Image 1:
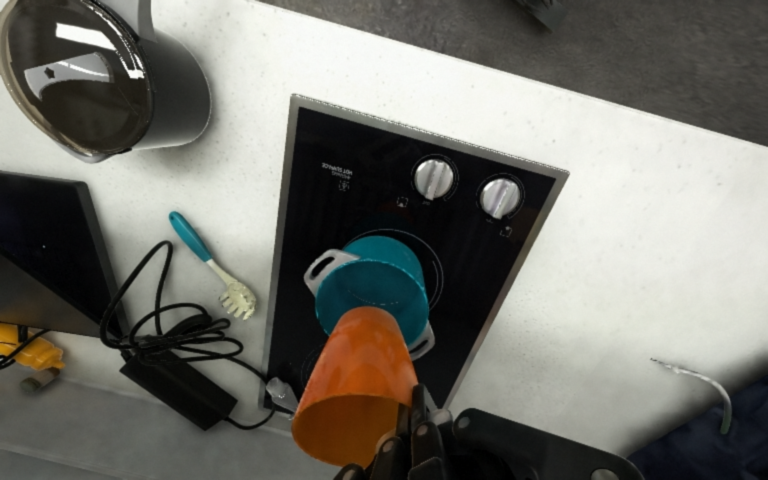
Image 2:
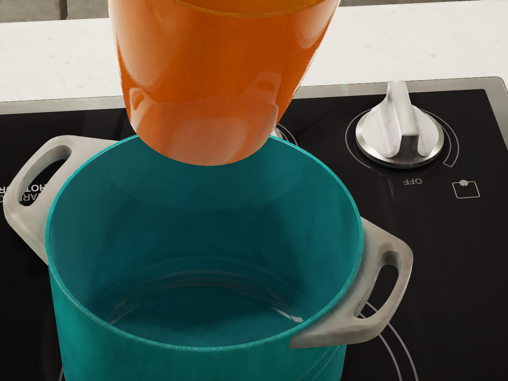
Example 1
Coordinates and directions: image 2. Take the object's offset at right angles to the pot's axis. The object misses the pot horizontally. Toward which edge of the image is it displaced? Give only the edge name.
left
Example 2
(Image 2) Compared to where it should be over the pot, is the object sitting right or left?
left
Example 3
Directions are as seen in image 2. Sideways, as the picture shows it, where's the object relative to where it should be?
Too far left
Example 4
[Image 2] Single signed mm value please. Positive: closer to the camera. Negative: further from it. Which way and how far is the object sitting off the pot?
-14
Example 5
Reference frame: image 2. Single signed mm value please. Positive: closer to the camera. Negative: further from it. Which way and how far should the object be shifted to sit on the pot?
14
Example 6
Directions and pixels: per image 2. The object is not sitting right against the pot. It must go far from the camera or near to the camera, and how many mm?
Near to the camera, by 14 mm.
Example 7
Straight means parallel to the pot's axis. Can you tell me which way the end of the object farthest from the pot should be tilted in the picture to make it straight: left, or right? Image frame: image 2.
Left
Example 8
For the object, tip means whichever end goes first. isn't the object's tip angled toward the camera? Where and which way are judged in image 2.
no
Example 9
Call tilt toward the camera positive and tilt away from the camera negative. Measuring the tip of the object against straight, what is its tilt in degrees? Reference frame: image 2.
-5°
